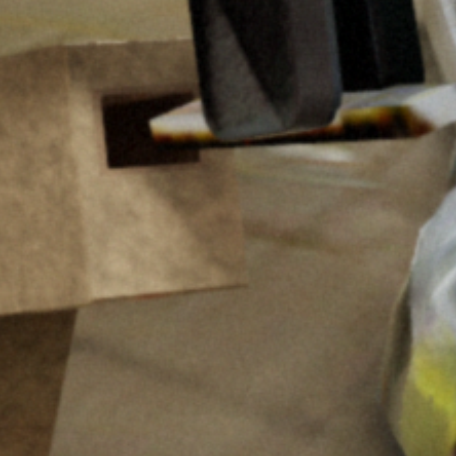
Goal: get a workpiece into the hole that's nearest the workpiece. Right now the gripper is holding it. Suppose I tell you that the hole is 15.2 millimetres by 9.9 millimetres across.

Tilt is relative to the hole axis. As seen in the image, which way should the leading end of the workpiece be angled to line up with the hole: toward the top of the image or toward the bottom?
bottom

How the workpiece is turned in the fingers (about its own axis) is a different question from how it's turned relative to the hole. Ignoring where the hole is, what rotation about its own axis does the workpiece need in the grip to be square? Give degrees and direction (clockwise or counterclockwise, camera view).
12° clockwise

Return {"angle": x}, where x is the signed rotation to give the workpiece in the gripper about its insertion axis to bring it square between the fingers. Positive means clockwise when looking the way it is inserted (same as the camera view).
{"angle": 12}

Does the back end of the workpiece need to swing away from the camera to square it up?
Yes

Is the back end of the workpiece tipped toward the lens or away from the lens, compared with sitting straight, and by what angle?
Toward the lens, 2°

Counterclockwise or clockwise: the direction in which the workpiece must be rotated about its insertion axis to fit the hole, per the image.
clockwise

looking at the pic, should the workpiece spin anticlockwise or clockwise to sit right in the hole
clockwise
